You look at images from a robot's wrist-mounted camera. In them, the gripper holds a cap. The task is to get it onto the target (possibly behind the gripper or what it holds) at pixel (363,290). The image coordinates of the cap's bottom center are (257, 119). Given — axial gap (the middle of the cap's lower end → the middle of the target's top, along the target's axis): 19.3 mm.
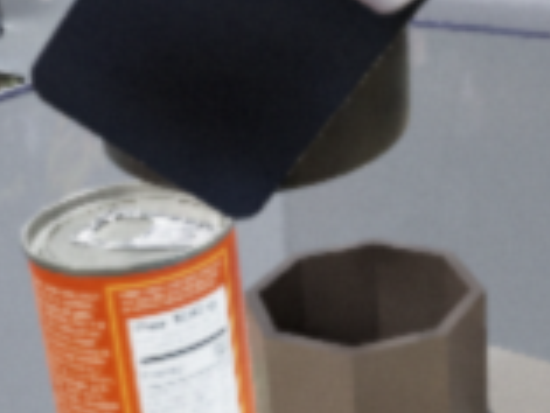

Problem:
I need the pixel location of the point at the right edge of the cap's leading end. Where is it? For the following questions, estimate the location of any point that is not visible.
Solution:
(410, 107)

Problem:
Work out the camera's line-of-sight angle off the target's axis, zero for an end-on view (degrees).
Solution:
61.6°

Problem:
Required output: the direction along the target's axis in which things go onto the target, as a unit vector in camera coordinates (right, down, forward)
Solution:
[0.03, 0.93, 0.37]

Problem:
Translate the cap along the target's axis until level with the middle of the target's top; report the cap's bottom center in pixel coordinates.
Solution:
(275, 291)

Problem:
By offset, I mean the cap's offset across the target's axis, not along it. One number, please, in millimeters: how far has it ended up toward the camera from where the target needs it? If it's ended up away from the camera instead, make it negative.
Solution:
-1.9 mm

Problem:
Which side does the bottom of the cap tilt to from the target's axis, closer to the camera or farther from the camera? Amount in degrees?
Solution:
Farther, 6.6°

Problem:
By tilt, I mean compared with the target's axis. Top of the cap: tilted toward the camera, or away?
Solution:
Toward
